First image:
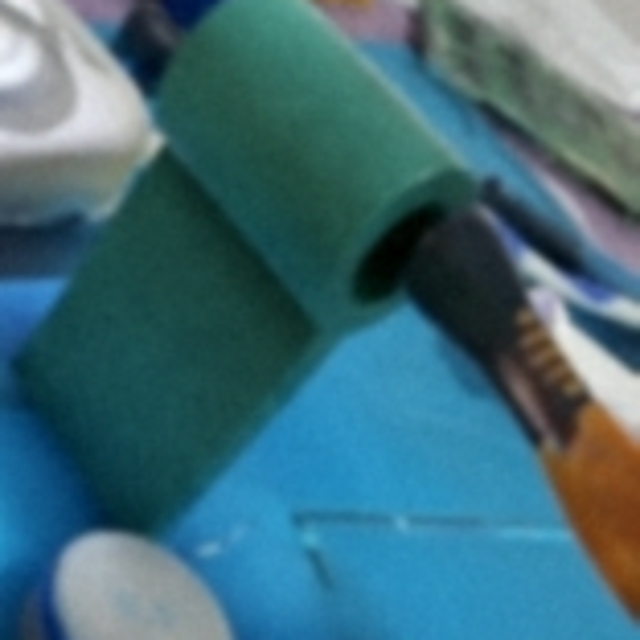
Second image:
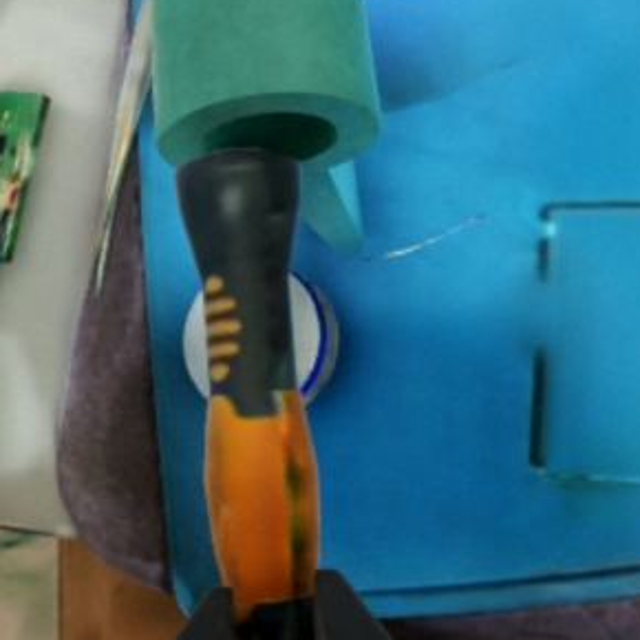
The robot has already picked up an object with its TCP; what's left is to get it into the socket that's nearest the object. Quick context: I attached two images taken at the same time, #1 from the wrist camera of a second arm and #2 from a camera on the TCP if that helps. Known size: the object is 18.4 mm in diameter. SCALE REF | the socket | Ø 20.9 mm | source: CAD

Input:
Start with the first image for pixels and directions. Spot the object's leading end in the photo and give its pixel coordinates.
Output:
[436, 242]
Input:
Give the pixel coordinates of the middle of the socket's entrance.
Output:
[400, 254]
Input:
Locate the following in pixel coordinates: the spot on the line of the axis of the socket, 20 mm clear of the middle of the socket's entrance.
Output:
[482, 357]
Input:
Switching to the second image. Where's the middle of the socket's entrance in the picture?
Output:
[269, 141]
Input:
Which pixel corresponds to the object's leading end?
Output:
[236, 159]
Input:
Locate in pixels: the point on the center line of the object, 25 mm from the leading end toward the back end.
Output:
[249, 332]
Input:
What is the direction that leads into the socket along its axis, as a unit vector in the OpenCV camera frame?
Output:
[-0.11, -0.97, 0.21]
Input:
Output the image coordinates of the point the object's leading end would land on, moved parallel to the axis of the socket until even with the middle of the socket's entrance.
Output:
[234, 130]
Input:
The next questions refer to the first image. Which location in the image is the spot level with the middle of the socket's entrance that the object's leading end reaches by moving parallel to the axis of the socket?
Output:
[417, 219]
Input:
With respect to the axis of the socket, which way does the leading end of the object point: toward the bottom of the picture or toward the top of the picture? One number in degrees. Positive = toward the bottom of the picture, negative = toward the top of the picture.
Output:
-2.9
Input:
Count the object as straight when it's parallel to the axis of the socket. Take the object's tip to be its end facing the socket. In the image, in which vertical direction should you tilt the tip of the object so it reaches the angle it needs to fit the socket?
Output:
Down
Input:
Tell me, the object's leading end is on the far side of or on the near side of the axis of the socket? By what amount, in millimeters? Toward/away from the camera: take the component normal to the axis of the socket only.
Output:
5.0 mm to the near side
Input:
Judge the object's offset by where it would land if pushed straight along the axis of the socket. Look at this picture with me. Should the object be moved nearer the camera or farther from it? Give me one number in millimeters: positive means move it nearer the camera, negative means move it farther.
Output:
-5.0 mm
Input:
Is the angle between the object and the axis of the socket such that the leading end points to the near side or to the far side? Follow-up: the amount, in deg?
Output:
1.1° to the far side
